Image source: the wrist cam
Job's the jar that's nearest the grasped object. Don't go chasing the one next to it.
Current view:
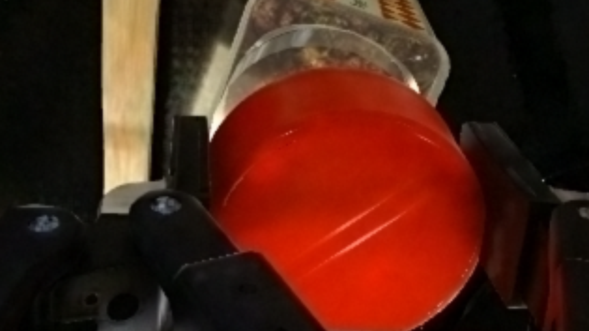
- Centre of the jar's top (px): (314, 150)
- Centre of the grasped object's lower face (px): (327, 185)
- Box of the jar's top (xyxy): [208, 45, 425, 247]
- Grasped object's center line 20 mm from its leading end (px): (343, 237)
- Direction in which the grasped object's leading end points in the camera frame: [-0.02, -0.40, 0.92]
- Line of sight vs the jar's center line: 20°
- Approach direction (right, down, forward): [0.17, -0.27, 0.95]
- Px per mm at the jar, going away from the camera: 4.0
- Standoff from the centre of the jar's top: 13.9 mm
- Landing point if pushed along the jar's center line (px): (328, 163)
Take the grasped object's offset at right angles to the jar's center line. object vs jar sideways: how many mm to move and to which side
3.6 mm, left
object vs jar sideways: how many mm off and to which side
3.6 mm, right
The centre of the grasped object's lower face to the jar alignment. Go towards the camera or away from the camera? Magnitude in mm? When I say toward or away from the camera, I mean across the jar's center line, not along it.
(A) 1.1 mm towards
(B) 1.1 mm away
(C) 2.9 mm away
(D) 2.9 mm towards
D
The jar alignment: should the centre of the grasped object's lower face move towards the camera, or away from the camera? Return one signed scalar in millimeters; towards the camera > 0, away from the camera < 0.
2.9
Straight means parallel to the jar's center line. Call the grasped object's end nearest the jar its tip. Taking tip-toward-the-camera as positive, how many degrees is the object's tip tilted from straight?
7 degrees
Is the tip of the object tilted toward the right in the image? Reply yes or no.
no
